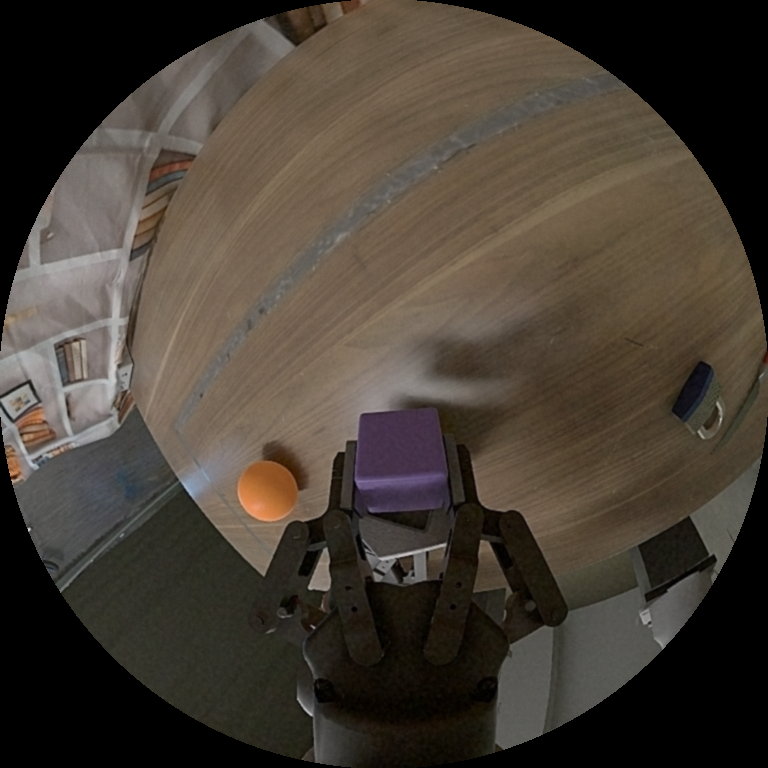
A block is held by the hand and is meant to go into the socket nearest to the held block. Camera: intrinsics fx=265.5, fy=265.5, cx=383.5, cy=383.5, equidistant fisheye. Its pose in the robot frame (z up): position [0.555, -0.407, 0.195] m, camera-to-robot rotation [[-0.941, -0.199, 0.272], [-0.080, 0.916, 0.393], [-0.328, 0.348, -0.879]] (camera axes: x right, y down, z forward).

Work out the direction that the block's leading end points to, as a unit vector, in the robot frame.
[-0.08, 0.93, -0.36]

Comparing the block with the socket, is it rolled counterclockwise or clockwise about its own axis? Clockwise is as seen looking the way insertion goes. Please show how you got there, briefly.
Across its leading end, its midline runs from (370, 482) to (438, 477)
Matched to the socket, that would run from (372, 472) to (437, 487)
So it's rolled about 20° counterclockwise
Final answer: counterclockwise

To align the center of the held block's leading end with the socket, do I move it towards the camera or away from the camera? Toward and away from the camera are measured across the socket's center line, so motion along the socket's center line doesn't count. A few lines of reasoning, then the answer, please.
Leading end at (404, 480), socket at (402, 491)
Gap along the axis ≈ 12.9 mm
Pushed straight in, it lands at (404, 487)
Its miss has a component of 4.1 px away from the camera
Scale that way ≈ 1.46 px/mm
Offset = 4.1 / 1.46 = 2.8 mm
Final answer: towards

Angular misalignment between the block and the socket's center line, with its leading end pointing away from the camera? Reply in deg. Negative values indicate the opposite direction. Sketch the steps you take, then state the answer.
If it were straight, the block would be seen about 20° from end-on
It's seen about 27° from end-on
Its tail end leans 27 - 20 = 7° away from the camera, so its leading end points towards the camera
Final answer: -7

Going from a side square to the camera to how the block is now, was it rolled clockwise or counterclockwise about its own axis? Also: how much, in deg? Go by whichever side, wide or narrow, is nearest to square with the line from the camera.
4° clockwise

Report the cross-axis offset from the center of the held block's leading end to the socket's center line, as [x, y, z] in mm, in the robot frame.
[0.5, 1.5, 2.8]

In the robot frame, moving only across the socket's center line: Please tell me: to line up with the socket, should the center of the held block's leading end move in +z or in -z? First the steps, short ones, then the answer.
Move right ≈ -1.6 mm, along [-0.94, -0.16, -0.31]
Move away from the camera ≈ -2.8 mm, along [0.34, -0.43, -0.83]
z: -1.6 × -0.31 + -2.8 × -0.83 = 2.8 mm
Final answer: +z

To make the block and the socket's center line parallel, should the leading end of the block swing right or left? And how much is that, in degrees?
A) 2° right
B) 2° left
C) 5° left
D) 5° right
B

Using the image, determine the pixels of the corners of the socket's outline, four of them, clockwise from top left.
(381, 454), (442, 470), (425, 531), (359, 511)

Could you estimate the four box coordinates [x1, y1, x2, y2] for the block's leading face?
[369, 449, 442, 513]

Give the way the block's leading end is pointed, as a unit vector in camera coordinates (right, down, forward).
[0.12, 0.74, 0.66]

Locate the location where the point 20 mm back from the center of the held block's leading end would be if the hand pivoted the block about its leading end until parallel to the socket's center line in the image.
(403, 467)
